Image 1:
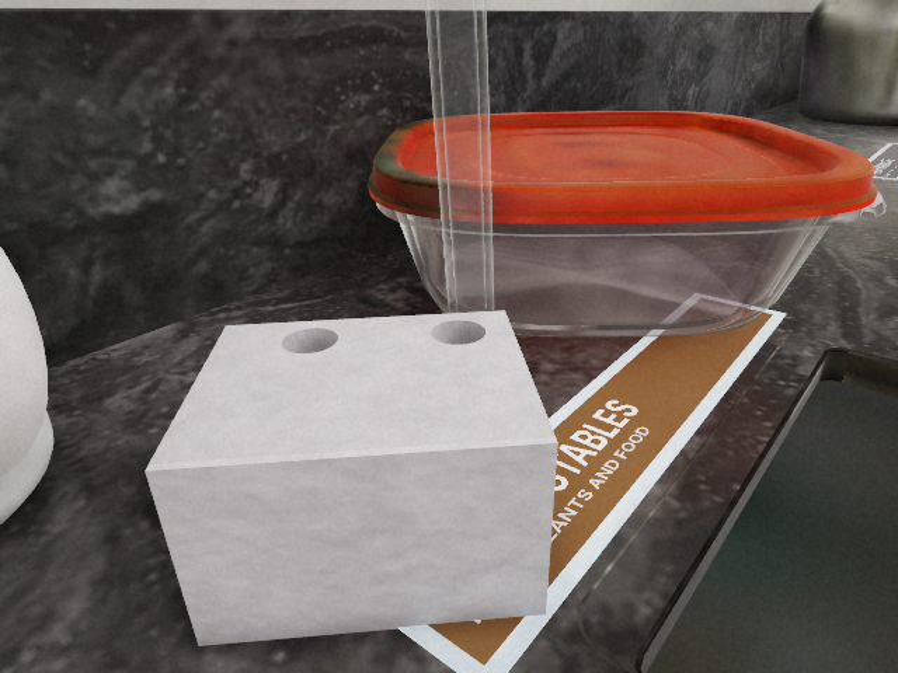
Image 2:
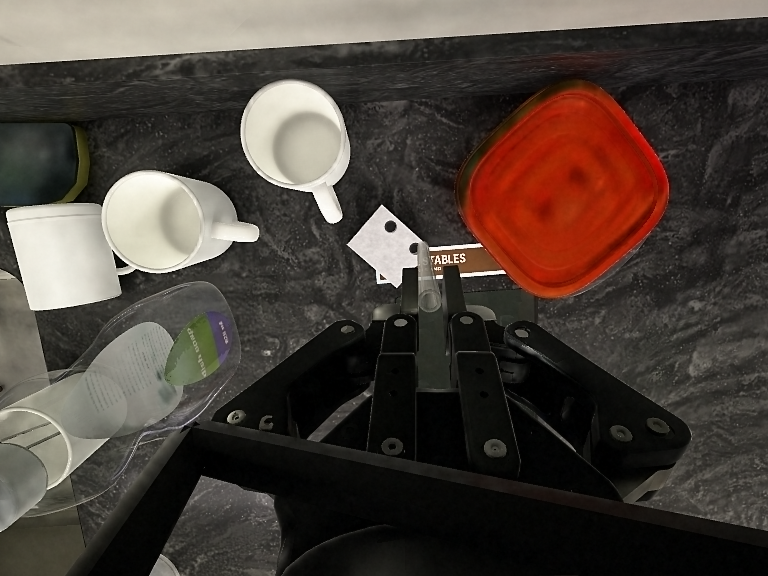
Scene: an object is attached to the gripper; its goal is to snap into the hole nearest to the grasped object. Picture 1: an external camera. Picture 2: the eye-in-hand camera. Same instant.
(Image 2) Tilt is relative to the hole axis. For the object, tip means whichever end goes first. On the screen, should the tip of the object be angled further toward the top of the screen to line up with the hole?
No
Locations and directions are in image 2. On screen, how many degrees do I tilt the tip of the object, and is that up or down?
1.9°, down
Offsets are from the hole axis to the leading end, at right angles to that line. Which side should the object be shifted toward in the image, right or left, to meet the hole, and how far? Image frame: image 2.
Left, 6 mm
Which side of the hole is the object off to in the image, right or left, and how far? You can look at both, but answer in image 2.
Right, 6 mm
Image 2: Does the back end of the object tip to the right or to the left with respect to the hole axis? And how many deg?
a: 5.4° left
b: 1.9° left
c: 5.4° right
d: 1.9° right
a
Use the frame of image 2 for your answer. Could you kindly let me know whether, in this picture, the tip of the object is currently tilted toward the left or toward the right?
The tip is tilted toward the right.
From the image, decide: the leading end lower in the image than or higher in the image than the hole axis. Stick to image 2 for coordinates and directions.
Higher
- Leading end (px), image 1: (471, 306)
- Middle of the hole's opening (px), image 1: (458, 332)
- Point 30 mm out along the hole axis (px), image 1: (455, 184)
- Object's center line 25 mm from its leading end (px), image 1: (465, 191)
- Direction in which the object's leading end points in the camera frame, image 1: [0.06, 0.85, 0.53]
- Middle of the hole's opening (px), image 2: (415, 248)
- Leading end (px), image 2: (422, 246)
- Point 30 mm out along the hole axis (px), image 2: (418, 251)
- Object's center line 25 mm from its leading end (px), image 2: (423, 249)
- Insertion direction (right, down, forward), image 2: [-0.02, -0.17, 0.98]
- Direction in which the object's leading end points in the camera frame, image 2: [0.08, -0.20, 0.98]
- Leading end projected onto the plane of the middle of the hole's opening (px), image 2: (422, 246)
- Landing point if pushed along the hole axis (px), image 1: (471, 319)
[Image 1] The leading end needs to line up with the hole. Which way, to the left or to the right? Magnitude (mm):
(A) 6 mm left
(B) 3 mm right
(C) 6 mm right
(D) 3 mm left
D
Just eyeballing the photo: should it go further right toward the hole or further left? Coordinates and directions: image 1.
It should go further left.
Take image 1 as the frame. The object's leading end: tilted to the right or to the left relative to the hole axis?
Right
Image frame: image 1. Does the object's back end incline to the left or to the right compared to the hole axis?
Left
